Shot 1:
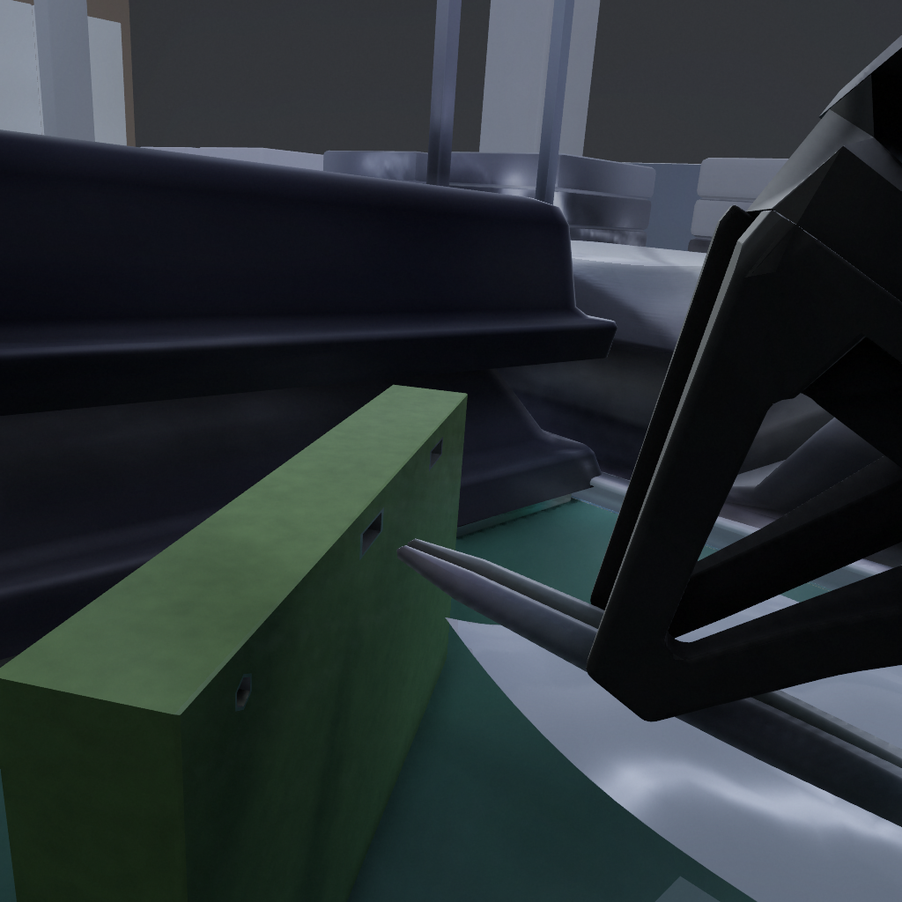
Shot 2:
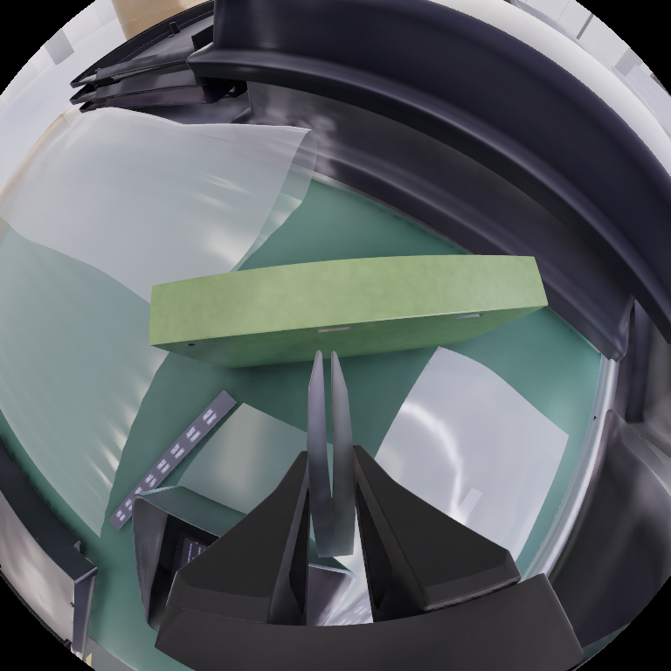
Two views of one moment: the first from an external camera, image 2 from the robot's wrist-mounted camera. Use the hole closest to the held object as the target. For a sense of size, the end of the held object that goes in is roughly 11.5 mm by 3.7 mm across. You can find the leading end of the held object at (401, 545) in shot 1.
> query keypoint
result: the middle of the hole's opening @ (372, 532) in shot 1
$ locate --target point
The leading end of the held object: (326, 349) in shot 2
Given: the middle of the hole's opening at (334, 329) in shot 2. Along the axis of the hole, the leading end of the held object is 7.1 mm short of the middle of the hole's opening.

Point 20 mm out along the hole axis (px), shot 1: (470, 548)
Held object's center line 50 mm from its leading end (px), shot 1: (644, 662)
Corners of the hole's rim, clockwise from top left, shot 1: (381, 511), (380, 531), (362, 555), (362, 534)
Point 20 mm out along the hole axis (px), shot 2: (341, 384)
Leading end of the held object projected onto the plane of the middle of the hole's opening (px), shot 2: (324, 330)
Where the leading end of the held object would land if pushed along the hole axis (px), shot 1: (366, 540)
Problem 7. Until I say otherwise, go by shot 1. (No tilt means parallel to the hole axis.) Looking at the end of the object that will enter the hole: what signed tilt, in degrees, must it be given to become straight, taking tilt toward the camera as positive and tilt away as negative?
-3°
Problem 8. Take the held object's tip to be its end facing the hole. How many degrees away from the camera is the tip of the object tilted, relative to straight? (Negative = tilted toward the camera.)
-3°
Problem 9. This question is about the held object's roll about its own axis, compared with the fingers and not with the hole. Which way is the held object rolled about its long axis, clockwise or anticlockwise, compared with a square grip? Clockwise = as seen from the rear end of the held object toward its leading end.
Clockwise
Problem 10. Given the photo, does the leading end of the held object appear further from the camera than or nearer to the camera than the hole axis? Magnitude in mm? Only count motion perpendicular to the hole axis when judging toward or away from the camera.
Nearer, 3.5 mm
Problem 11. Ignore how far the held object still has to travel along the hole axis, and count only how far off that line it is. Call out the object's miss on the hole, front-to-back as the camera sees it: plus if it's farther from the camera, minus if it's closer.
-3.5 mm
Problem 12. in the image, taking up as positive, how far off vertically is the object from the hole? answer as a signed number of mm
-1.6 mm
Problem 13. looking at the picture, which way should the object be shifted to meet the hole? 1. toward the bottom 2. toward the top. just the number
2
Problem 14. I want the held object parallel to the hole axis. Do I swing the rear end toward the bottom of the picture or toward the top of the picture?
Up
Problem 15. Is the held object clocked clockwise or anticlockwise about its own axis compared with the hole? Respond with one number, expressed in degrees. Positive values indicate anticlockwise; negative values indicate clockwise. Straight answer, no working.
-6
